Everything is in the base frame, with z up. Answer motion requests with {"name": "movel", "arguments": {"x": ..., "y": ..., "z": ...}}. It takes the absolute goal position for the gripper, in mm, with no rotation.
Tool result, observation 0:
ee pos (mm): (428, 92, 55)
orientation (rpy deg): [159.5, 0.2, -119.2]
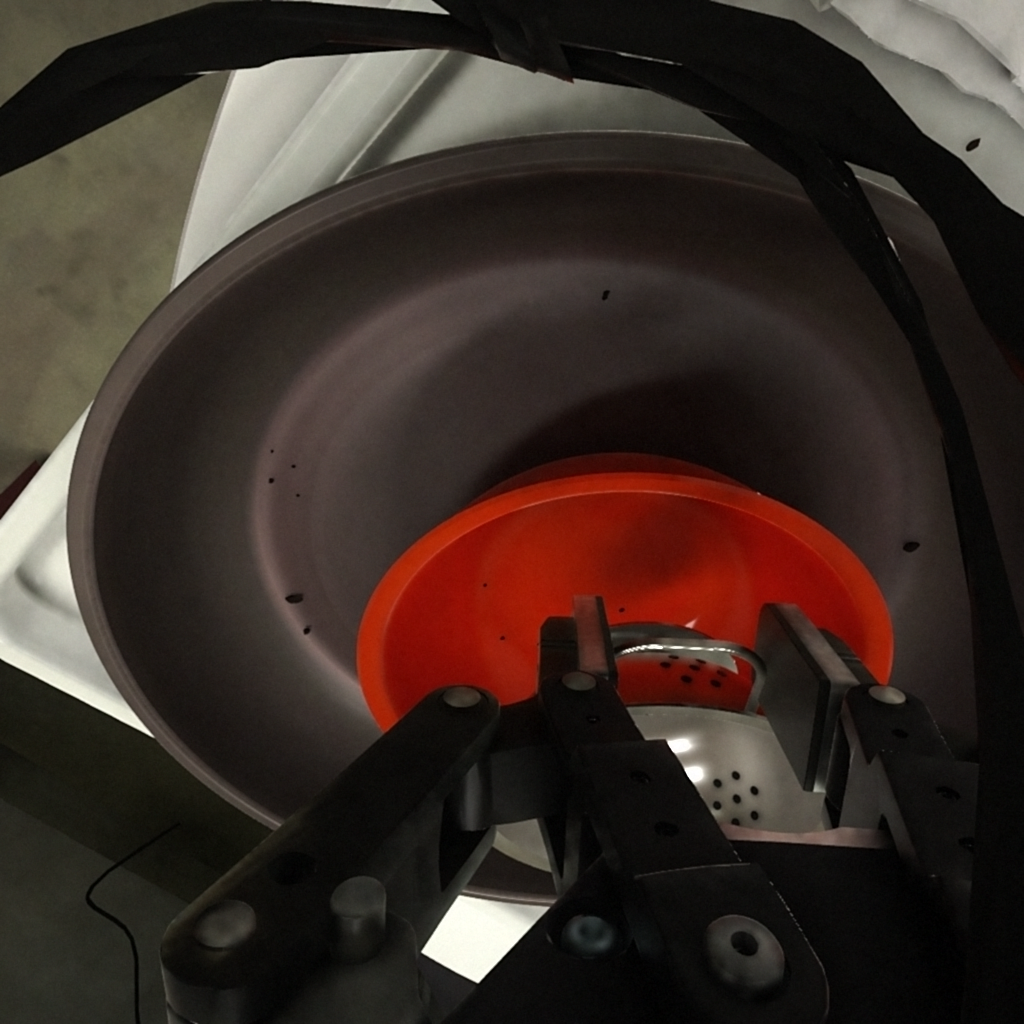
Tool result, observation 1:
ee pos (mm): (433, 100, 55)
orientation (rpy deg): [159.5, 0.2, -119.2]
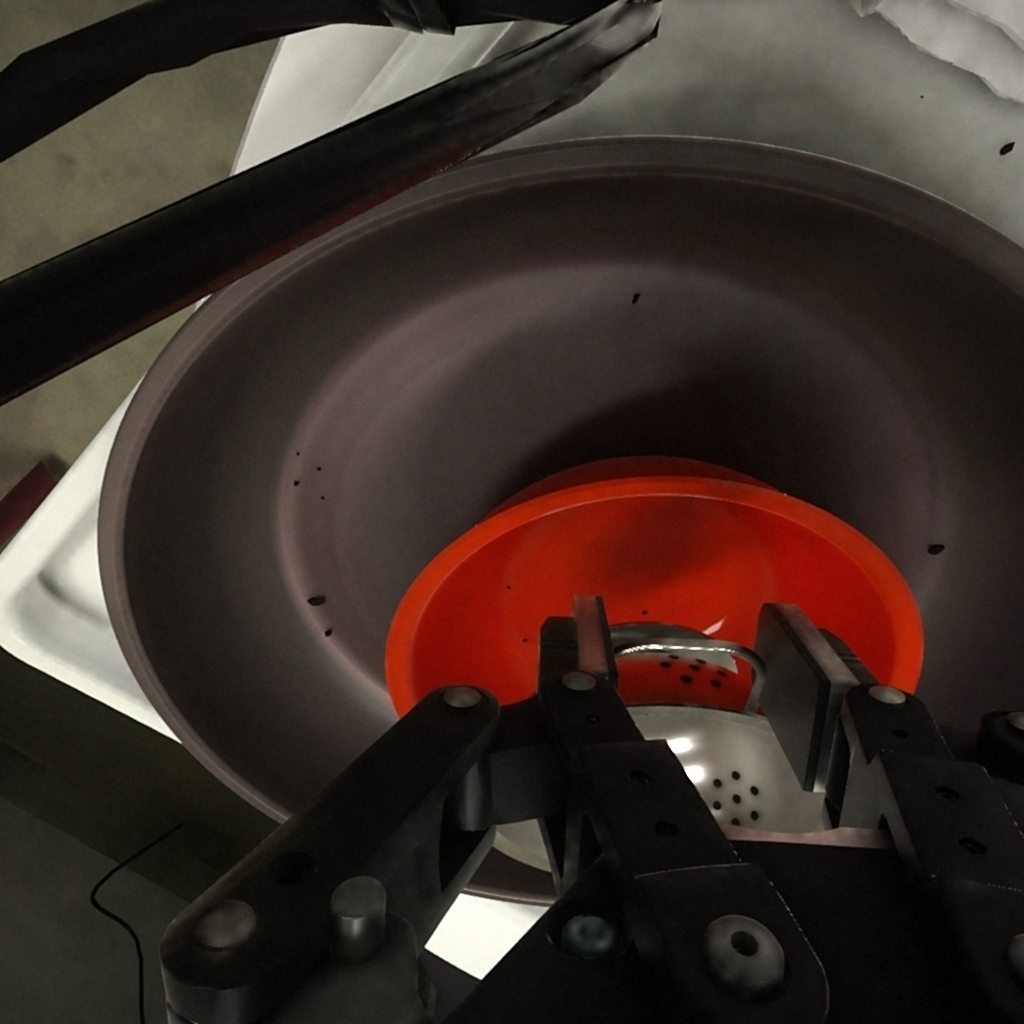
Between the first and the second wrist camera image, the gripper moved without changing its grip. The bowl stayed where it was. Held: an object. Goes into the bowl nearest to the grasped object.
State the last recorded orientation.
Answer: [159.5, 0.2, -119.2]
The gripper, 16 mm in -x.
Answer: {"name": "movel", "arguments": {"x": 417, "y": 100, "z": 55}}
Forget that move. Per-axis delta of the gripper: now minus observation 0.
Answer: (5, 8, 0)
